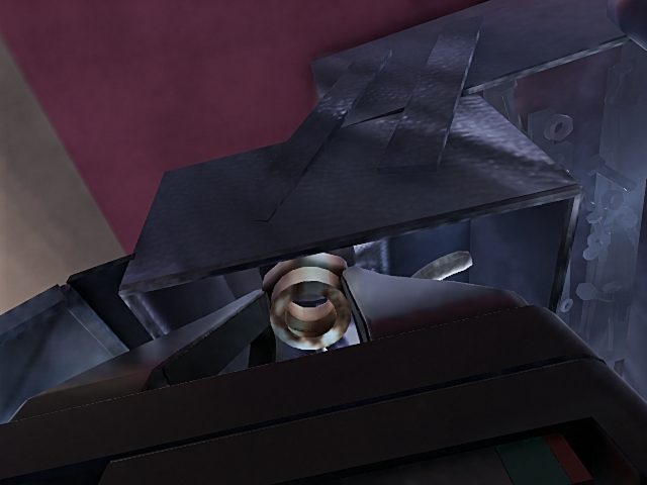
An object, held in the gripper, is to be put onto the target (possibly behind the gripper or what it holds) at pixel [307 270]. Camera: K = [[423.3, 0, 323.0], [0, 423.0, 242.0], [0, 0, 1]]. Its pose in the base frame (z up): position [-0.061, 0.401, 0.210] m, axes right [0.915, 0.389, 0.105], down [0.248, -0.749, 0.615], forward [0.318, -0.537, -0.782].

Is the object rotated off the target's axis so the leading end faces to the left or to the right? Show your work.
Leading end at [309, 286]
10 mm back along its center line: [310, 304]
If it were straight, that would be at [312, 311]
The difference has a component of 1.3 px to the left
At about 3.55 px/mm, that's 1.3 / 3.55 = 0.4 mm
Its rear end leans asin(0.4 / 10) = 2° that way, so its leading end points to the right
Final answer: right
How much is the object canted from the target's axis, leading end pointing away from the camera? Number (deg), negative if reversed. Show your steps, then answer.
Leading end at [309, 286]
10 mm back along its center line: [310, 304]
If it were straight, that would be at [312, 311]
The difference has a component of 6.1 px nearer to the camera
At about 2.44 px/mm, that's 6.1 / 2.44 = 2.5 mm
Its rear end leans asin(2.5 / 10) = 14° that way, so its leading end points further from the camera
Final answer: 14
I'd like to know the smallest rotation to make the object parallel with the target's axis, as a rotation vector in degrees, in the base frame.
[12, 8, 0]
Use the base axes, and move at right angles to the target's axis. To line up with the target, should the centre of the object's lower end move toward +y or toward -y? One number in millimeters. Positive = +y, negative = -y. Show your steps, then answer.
Move to the right ≈ 0.1 mm, along [0.89, 0.45, 0.00]
Move further from the camera ≈ -0.4 mm, along [0.45, -0.89, 0.00]
y: 0.1 × 0.45 + -0.4 × -0.89 = 0.4 mm
Final answer: 0.4
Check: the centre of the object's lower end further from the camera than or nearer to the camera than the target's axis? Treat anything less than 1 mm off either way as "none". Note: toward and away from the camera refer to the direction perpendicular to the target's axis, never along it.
none
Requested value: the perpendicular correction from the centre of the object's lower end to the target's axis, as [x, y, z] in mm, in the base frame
[-0.1, 0.4, 0.0]
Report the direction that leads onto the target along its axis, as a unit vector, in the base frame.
[0.00, 0.00, -1.00]
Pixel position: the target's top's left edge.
[259, 275]
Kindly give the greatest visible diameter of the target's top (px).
95 px
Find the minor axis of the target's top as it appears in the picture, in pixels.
70 px
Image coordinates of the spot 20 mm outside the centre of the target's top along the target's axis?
[313, 318]
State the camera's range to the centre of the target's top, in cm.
13.4 cm
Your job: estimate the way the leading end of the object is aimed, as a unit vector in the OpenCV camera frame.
[-0.05, -0.40, 0.91]
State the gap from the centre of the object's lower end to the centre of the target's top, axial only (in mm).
7.1 mm
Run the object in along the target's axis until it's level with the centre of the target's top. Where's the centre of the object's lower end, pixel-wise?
[307, 271]
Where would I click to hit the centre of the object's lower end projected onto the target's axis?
[309, 285]
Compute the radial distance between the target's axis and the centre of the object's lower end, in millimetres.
0.4 mm
